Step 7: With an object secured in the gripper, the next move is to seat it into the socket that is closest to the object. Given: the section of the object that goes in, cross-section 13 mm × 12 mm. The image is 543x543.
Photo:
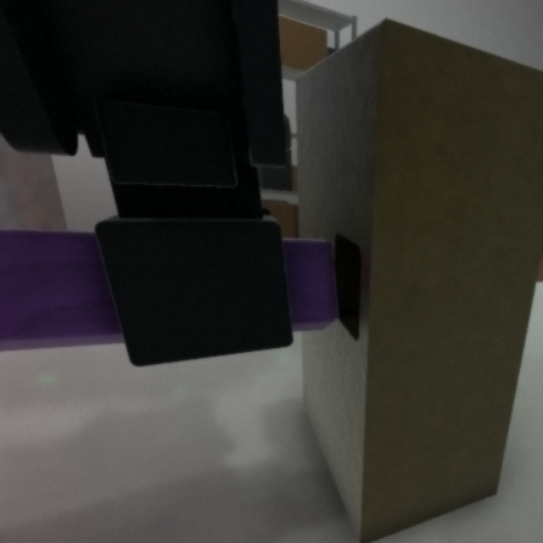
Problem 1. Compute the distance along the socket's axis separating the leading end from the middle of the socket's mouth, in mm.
3 mm
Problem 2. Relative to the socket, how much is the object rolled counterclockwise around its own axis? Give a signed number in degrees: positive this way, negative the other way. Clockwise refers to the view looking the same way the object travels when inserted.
28
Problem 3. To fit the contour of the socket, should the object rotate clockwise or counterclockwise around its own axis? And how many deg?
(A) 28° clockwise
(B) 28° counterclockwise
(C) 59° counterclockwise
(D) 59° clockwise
A
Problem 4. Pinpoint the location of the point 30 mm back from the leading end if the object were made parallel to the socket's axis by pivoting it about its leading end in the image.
(86, 295)
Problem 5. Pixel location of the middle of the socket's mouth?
(346, 285)
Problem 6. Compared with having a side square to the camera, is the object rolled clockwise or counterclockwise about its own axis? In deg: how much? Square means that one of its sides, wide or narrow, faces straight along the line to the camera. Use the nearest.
counterclockwise, 12°
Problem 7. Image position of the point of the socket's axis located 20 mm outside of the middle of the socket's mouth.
(205, 289)
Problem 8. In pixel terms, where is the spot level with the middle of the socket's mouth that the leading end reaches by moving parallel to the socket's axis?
(346, 286)
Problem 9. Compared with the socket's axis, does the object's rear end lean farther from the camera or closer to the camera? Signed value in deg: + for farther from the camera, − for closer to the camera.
4
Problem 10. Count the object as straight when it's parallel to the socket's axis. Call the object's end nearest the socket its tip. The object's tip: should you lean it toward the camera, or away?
away
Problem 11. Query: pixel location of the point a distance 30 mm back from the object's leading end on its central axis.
(90, 291)
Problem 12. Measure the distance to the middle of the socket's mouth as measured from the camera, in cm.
7.1 cm
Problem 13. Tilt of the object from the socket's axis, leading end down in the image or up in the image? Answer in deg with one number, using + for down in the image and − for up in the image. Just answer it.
1
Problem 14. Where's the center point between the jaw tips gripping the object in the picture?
(224, 340)
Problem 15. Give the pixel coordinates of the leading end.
(330, 287)
